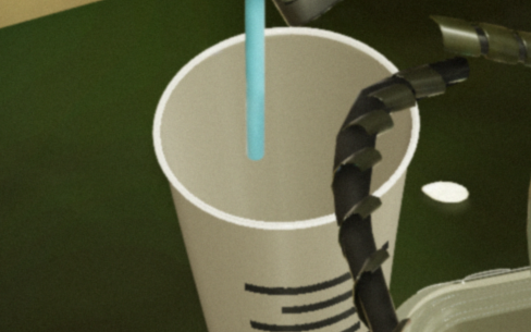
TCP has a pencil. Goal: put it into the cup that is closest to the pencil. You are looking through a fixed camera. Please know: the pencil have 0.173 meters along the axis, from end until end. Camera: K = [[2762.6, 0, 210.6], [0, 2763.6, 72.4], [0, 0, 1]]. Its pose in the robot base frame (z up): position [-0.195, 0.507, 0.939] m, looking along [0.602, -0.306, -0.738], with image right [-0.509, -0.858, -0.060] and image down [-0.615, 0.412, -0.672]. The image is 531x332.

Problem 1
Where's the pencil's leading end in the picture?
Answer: (255, 154)
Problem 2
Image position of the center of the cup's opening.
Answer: (285, 123)
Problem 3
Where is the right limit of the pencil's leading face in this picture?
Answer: (264, 154)
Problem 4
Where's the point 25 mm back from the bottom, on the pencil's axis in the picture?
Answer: (255, 109)
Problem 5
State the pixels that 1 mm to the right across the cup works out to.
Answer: 2.7
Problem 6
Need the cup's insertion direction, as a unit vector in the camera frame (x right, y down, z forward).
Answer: [0.06, 0.67, 0.74]
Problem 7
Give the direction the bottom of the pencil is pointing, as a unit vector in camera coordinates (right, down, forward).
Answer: [0.01, 0.66, 0.75]
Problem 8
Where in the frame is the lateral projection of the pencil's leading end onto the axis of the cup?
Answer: (285, 119)
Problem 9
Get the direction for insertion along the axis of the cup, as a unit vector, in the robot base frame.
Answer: [0.00, 0.00, -1.00]
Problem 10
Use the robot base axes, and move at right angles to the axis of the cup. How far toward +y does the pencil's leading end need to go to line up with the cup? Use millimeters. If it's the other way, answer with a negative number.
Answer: -18.2
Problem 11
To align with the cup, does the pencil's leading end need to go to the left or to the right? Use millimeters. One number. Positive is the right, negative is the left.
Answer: 11.8
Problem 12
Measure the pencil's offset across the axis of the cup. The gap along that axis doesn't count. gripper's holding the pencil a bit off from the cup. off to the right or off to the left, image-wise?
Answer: to the left
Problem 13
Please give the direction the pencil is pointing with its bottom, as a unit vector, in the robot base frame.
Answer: [0.04, 0.03, -1.00]
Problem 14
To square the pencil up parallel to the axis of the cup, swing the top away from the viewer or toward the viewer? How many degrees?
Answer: 1° away
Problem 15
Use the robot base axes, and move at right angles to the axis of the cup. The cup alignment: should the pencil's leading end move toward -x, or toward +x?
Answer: +x
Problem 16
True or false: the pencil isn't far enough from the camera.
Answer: True
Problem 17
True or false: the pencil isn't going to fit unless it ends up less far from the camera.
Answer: False
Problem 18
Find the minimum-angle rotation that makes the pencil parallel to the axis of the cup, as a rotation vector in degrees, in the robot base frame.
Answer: [-2, 2, 0]
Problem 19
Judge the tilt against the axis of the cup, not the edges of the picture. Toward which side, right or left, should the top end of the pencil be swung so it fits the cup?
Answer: left
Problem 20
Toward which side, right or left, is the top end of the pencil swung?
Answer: right
